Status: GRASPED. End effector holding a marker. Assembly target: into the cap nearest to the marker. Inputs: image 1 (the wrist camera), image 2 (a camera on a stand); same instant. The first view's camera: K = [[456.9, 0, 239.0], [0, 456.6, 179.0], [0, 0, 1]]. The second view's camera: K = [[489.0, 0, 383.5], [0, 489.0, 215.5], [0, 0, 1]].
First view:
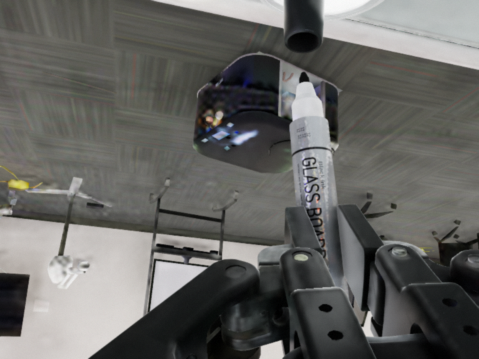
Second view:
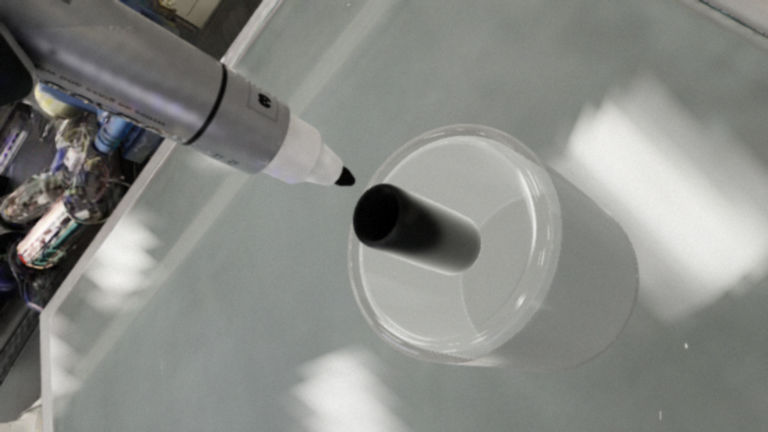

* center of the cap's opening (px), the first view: (303, 42)
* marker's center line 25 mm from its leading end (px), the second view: (260, 134)
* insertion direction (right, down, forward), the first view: [0.06, -0.94, 0.34]
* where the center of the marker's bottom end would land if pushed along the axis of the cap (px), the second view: (385, 196)
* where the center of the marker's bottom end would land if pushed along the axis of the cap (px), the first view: (303, 49)

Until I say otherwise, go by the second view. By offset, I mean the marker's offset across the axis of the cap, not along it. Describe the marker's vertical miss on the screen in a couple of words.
Too far up

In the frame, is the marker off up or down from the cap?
up
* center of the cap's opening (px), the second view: (376, 214)
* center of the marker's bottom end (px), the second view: (353, 182)
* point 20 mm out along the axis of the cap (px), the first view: (302, 83)

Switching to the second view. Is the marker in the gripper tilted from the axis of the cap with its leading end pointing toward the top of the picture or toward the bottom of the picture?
down

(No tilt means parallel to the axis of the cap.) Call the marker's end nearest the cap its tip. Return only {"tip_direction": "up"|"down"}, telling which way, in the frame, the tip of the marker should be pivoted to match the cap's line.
{"tip_direction": "up"}

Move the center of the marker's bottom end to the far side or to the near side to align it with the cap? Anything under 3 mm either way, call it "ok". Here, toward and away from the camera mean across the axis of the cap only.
ok
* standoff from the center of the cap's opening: 11.6 mm
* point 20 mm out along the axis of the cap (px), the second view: (317, 190)
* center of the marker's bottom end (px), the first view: (303, 72)

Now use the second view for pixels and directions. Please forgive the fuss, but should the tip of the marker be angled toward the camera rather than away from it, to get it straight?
No

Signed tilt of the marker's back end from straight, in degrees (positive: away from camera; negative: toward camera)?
+6°
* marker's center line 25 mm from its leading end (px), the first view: (308, 126)
